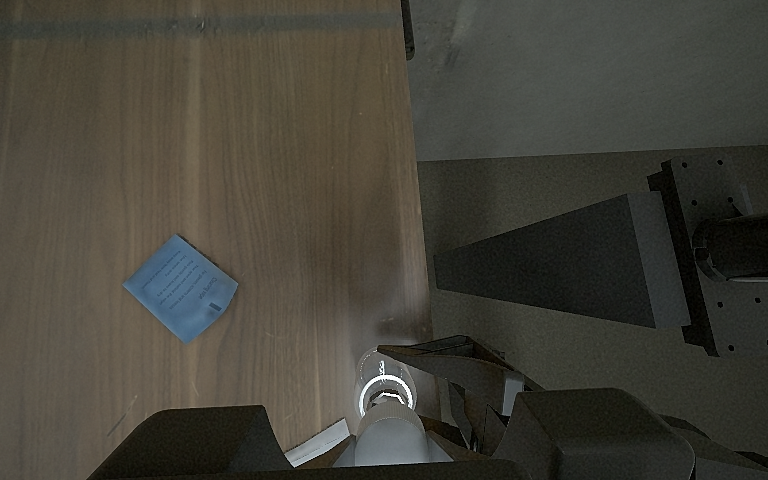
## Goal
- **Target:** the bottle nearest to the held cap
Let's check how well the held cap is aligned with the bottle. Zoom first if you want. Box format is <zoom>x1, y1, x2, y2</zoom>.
<zoom>310, 330, 460, 480</zoom>
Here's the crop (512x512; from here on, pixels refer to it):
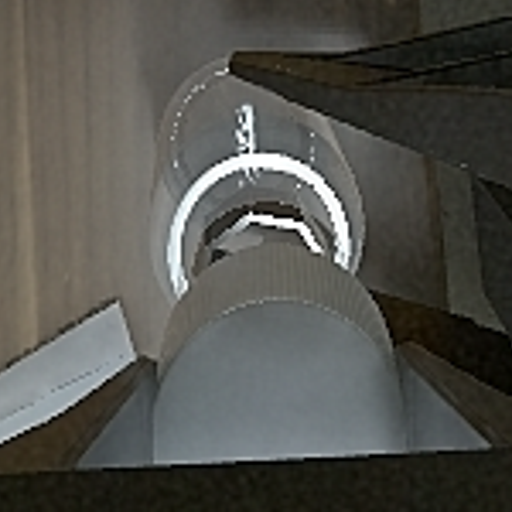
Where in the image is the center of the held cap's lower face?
(276, 369)
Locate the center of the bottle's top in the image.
(264, 287)
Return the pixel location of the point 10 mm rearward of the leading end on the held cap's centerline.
(278, 409)
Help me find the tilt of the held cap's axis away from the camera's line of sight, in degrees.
28
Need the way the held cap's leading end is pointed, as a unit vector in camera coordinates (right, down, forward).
[0.00, 0.15, 0.99]
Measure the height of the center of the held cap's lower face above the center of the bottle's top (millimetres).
25
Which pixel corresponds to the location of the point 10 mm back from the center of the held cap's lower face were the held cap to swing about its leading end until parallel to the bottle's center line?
(281, 411)
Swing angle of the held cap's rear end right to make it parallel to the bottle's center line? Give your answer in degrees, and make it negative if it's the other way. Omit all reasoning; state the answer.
3
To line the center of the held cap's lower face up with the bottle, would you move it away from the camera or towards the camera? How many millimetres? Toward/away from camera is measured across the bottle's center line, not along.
0 mm
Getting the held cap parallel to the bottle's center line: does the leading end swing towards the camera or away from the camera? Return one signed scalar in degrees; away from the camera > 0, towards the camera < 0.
-2
